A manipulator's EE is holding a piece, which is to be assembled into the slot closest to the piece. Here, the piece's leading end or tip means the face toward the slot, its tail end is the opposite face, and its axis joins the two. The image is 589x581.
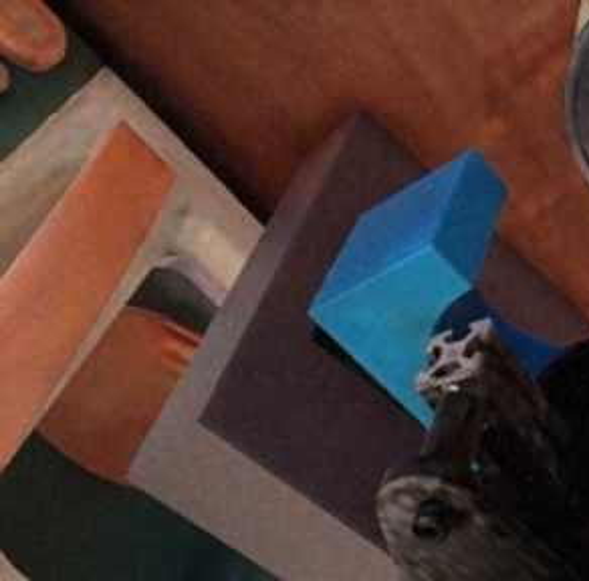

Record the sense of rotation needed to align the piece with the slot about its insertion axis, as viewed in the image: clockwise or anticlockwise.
anticlockwise

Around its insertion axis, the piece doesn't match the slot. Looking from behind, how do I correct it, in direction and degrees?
Counter-clockwise by 2°

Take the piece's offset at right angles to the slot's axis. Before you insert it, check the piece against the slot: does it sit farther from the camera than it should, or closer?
Closer

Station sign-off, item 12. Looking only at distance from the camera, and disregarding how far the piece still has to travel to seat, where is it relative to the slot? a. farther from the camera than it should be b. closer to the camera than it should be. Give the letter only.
b

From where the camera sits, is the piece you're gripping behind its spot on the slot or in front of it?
In front

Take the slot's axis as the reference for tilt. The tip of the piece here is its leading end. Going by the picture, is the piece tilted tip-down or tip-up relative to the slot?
tip-up

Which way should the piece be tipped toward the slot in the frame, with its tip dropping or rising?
dropping

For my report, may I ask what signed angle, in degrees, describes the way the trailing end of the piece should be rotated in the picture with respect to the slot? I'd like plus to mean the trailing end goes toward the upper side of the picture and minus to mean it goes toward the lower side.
+7°
